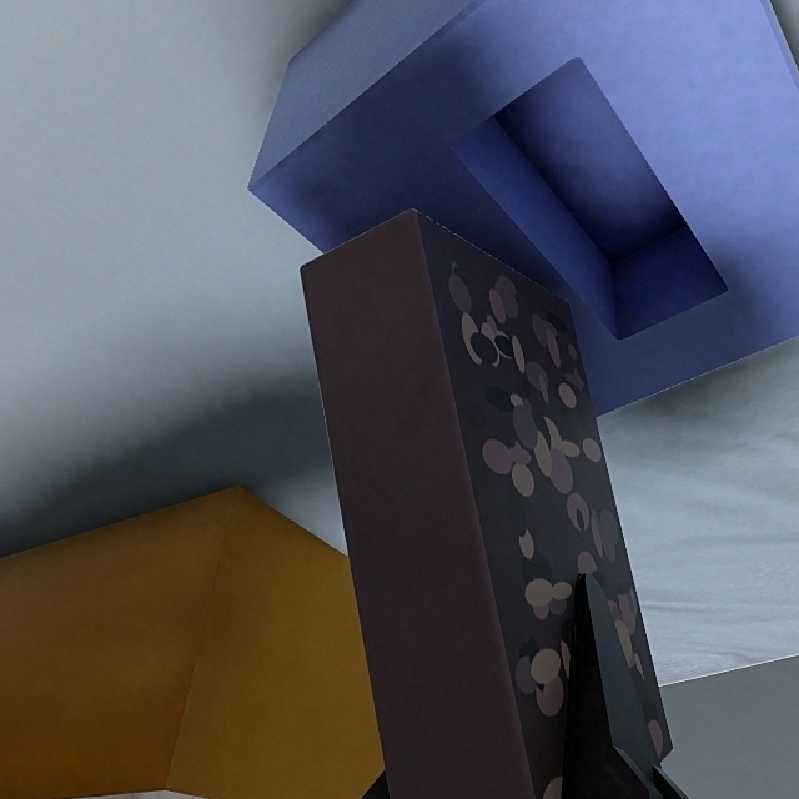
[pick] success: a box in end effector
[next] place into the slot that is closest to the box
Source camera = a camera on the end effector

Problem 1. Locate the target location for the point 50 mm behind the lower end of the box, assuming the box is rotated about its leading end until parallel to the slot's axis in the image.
(433, 536)

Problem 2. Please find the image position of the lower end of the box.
(452, 285)

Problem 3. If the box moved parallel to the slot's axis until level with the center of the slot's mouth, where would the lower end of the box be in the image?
(456, 230)

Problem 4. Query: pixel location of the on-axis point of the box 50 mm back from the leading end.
(510, 564)

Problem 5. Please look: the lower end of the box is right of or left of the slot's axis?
Left

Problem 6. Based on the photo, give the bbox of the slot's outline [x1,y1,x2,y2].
[448, 54, 729, 341]

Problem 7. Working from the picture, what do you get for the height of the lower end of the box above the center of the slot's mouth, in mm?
15 mm

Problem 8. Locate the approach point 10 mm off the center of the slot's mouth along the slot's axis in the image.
(605, 261)

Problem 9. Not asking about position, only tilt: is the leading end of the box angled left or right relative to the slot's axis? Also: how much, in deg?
Left, 12°

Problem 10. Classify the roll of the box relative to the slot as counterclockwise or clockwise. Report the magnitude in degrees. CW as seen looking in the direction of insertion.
Clockwise, 5°

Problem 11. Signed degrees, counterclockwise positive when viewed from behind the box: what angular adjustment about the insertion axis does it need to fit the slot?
+5

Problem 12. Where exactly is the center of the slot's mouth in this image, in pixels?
(602, 225)

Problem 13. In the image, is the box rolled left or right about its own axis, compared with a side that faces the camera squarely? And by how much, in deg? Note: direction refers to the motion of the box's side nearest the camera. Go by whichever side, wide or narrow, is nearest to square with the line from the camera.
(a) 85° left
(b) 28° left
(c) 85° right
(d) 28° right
b

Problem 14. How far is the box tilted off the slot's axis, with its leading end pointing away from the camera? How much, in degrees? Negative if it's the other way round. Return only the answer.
-25

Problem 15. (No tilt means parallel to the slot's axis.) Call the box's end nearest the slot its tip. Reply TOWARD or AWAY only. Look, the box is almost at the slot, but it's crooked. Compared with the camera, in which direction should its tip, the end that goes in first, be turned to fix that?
AWAY
